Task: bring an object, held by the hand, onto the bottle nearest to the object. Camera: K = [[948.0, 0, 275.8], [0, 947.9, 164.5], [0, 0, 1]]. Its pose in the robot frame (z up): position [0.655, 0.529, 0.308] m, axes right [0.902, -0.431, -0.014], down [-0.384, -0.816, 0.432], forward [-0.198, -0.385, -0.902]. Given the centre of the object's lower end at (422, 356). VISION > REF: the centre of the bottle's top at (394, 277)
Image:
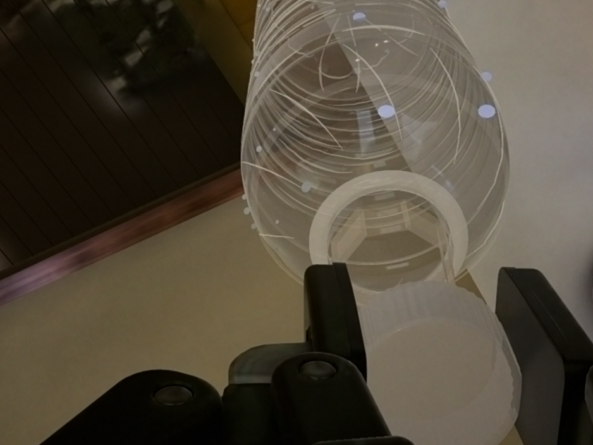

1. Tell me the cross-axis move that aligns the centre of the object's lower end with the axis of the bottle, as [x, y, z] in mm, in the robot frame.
[-1.2, 5.0, 0.0]
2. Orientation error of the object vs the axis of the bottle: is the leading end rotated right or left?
Left
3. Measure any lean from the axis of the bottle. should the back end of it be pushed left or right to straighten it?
left
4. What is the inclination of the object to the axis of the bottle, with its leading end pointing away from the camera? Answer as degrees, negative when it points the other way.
7
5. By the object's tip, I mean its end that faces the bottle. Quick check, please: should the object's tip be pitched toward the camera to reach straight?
Yes
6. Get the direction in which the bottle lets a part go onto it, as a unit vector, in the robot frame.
[0.00, 0.00, -1.00]
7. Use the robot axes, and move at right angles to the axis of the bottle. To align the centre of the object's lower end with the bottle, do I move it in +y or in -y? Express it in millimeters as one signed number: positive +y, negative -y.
5.0
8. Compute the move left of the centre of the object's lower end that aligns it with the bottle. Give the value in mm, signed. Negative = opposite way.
2.3
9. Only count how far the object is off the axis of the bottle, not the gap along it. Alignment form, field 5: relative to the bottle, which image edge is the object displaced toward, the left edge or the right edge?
Right edge
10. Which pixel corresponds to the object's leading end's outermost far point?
(436, 427)
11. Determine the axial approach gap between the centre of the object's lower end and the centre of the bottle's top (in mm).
18.9 mm
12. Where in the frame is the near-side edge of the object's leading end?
(407, 281)
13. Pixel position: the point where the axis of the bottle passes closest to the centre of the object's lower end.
(405, 336)
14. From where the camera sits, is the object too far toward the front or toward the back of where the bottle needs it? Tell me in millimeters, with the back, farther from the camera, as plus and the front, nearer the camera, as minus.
+4.6 mm
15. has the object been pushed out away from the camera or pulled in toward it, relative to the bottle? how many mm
pushed out away from the camera, 4.6 mm
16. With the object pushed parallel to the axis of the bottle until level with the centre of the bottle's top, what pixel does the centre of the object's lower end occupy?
(410, 295)
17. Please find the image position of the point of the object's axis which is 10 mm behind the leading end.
(431, 386)
